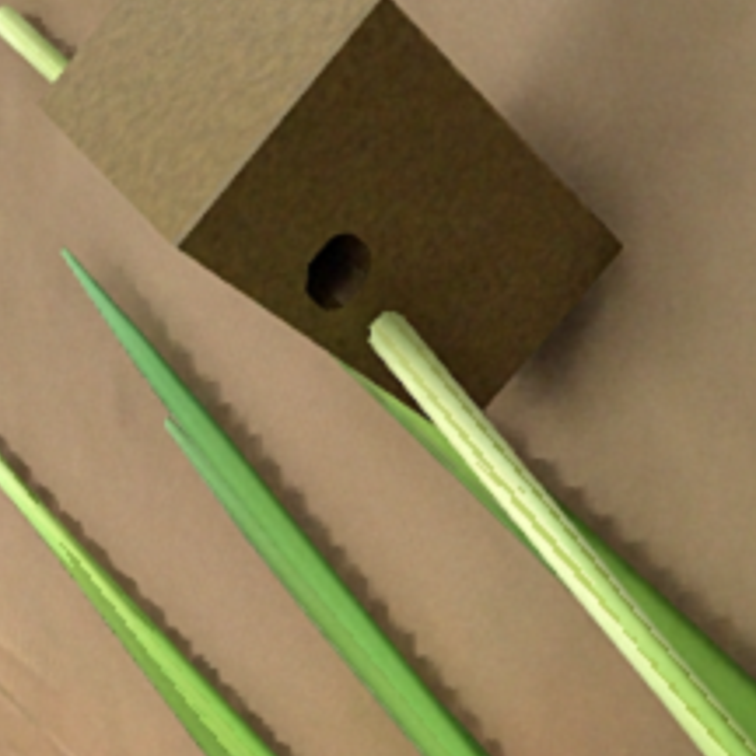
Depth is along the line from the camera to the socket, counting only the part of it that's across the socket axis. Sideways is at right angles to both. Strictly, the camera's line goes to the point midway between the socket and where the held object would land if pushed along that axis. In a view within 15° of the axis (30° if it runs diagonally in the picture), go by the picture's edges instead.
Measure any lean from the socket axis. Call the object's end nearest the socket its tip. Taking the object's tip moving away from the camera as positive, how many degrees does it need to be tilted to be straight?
-11°
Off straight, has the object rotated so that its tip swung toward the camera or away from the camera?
Away from the camera
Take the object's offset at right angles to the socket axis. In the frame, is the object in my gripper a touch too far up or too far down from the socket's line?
down
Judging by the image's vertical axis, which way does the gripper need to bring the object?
Up
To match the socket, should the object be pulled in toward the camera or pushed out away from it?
Pulled in
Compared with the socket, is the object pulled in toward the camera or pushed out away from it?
Pushed out
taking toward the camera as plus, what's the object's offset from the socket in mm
-9.1 mm
